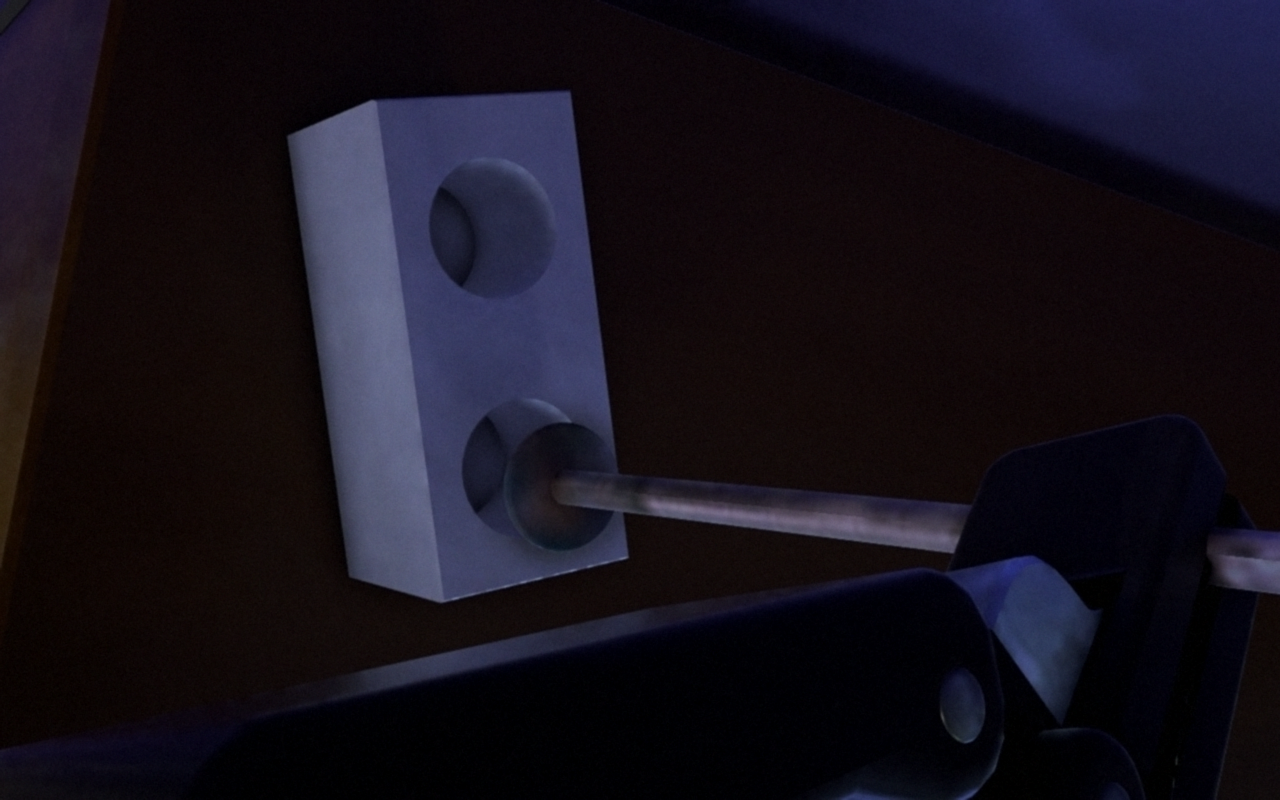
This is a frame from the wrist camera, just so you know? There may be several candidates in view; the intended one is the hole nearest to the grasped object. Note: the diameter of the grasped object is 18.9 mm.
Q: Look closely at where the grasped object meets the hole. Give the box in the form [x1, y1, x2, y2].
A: [360, 170, 930, 740]
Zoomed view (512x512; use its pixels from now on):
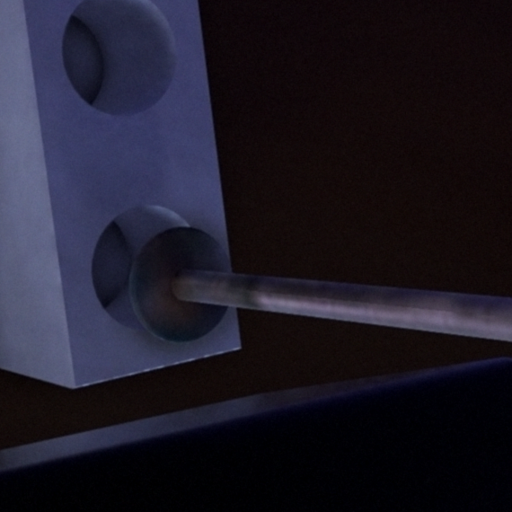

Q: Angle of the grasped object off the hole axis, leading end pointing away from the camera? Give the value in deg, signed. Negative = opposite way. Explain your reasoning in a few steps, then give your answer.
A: If it were straight, the grasped object would be seen about 29° from end-on
It's seen about 30° from end-on
Its rear end leans 30 - 29 = 1° further from the camera, so its leading end points nearer to the camera
Answer: -1

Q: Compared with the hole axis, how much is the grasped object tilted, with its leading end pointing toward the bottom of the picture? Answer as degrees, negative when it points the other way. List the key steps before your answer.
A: Leading end at (179, 284)
50 mm back along its center line: (368, 304)
If it were straight, that would be at (361, 304)
The difference has a component of 1.3 px toward the top of the picture
At about 7.53 px/mm, that's 1.3 / 7.53 = 0.2 mm
Its rear end leans asin(0.2 / 50) = 0° that way
Answer: 0

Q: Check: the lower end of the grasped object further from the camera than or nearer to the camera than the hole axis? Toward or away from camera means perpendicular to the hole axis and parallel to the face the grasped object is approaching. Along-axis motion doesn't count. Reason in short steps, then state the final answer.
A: Leading end at (179, 284), hole at (148, 267)
Gap along the axis ≈ 8.8 mm
Pushed straight in, it lands at (153, 281)
Its miss has a component of 6.6 px further from the camera
Scale that way ≈ 5.24 px/mm
Offset = 6.6 / 5.24 = 1.3 mm
Answer: further

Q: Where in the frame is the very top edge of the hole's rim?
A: (155, 205)

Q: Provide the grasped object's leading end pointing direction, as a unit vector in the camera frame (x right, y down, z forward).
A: [-0.55, -0.01, 0.84]

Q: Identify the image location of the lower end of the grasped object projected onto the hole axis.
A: (173, 270)
